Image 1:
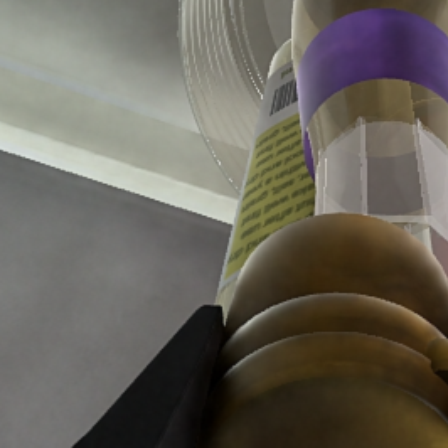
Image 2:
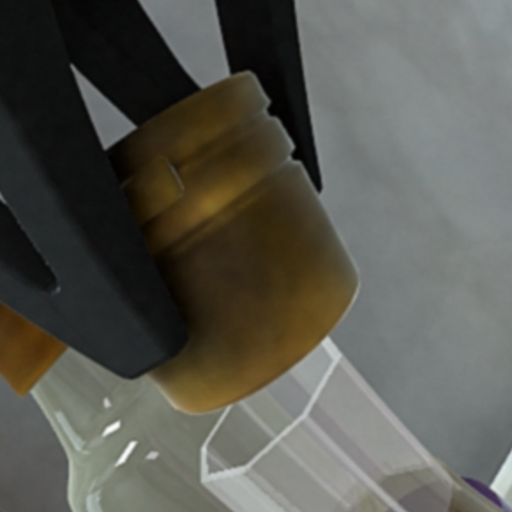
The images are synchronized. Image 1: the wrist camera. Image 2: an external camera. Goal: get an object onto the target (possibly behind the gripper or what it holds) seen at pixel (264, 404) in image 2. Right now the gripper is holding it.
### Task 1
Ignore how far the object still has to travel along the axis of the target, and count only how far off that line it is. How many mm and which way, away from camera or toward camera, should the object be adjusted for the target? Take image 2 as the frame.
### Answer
4.3 mm toward the camera.

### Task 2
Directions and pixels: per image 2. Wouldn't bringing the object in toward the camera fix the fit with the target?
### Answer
Yes

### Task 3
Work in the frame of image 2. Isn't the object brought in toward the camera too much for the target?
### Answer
No

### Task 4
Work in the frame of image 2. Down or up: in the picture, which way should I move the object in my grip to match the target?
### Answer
down

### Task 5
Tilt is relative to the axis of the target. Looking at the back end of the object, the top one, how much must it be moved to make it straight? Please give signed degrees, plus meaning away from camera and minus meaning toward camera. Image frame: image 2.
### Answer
+6°

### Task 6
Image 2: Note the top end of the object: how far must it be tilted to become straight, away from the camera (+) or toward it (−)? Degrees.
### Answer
6°

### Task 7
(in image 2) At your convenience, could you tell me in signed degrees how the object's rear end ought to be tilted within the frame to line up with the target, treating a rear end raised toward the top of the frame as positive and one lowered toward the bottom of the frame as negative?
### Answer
-5°

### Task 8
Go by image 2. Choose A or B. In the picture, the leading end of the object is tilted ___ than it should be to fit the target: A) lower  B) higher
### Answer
A
